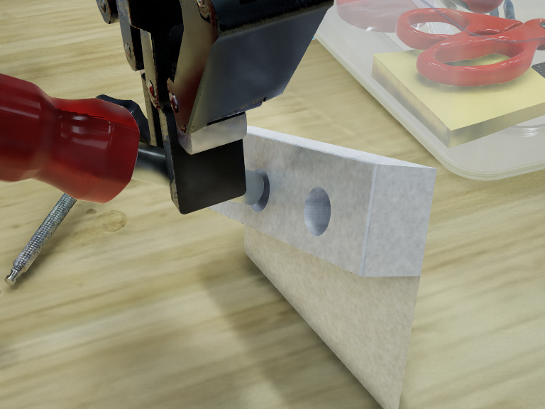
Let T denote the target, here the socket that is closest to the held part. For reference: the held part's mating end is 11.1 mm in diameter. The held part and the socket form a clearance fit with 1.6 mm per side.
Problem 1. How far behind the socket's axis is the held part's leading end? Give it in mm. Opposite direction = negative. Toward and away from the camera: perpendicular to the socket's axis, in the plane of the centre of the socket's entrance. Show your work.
Leading end at [254, 188], socket at [258, 190]
Gap along the axis ≈ 2.1 mm
Pushed straight in, it lands at [259, 189]
Its miss has a component of 1.1 px toward the viewer
Scale that way ≈ 1.5 px/mm
Offset = 1.1 / 1.5 = 0.7 mm
Final answer: -0.7
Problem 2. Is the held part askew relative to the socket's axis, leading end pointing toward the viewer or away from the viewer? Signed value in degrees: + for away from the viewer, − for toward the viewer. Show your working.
If it were straight, the held part would be seen about 61° from end-on
It's seen about 54° from end-on
Its back end leans 61 - 54 = 7° toward the viewer, so its leading end points away from the viewer
Final answer: 7
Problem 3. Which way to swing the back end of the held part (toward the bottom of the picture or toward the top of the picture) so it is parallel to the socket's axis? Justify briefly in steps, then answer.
Leading end at [254, 188]
50 mm back along its center line: [119, 156]
If it were straight, that would be at [106, 181]
The difference has a component of 25.1 px toward the top of the picture
At about 3.42 px/mm, that's 25.1 / 3.42 = 7.3 mm
Its back end leans asin(7.3 / 50) = 8° that way, so its leading end points toward the bottom of the picture
Final answer: down
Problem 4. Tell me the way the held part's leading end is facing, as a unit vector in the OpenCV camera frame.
[0.77, 0.18, 0.61]
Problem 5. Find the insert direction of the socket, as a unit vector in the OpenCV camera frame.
[0.86, 0.04, 0.50]
